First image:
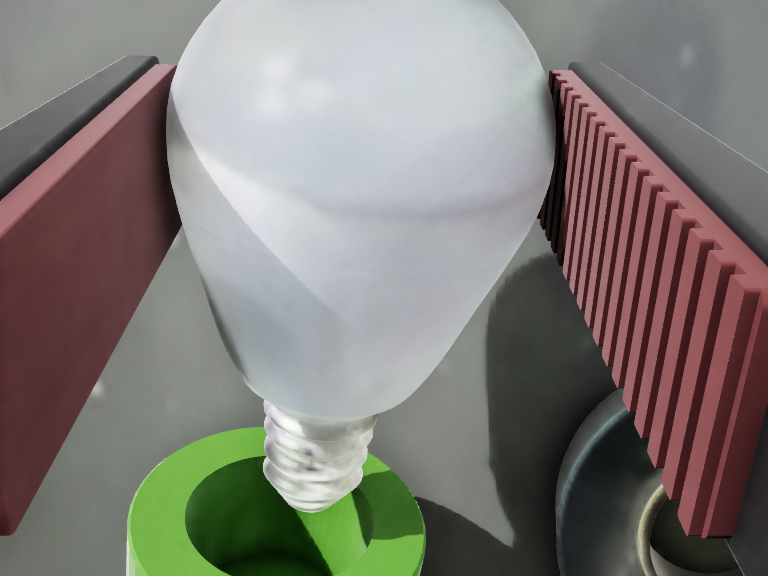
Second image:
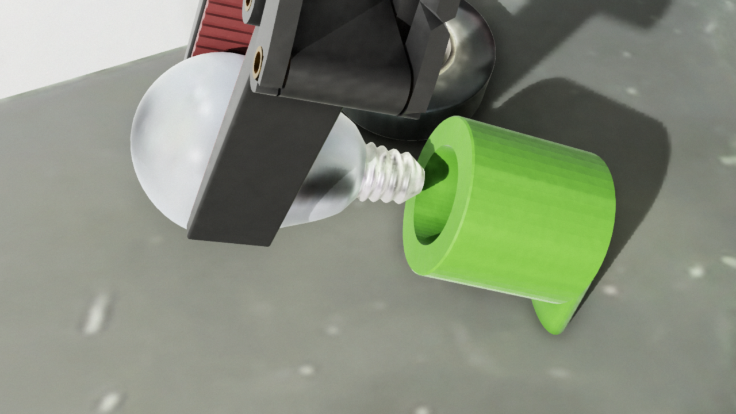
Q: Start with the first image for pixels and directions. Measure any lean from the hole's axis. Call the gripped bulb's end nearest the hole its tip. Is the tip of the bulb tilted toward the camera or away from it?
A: toward

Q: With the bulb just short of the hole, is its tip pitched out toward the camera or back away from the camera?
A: Out toward the camera

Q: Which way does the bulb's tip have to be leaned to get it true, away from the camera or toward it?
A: Away

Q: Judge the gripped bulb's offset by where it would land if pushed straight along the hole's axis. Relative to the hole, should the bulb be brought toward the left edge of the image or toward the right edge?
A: It should be brought toward the left edge.

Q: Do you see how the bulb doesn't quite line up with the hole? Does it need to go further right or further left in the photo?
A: It needs to go further left.
